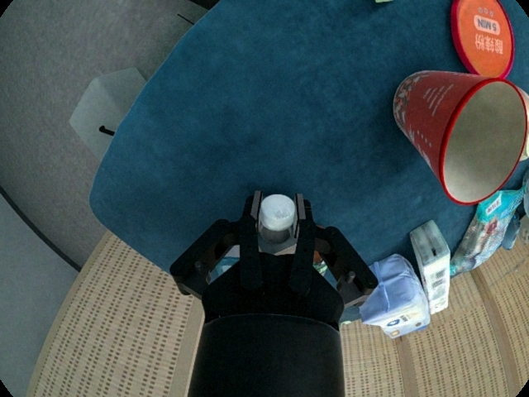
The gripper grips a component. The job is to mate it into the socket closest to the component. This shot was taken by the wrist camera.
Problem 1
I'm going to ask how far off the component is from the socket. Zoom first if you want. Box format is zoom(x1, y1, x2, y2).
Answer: zoom(230, 170, 330, 270)
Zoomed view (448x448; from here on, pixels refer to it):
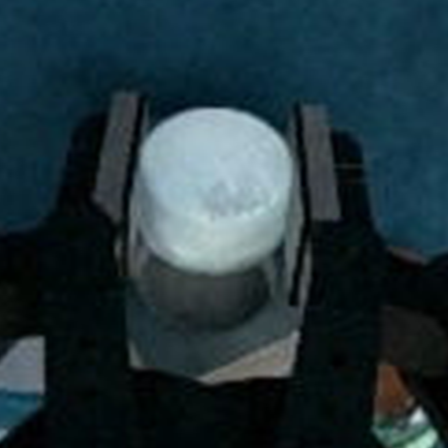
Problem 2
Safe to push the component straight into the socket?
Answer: No. Tilt the component's tail end 4° toward the camera, pivoting on its leading end. Then push it straight in.
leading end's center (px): (211, 214)
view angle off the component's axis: 39°
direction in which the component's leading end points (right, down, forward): [-0.01, 0.70, 0.71]
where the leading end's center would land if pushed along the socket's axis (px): (205, 271)
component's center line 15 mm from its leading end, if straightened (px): (216, 169)
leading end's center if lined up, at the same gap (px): (211, 213)
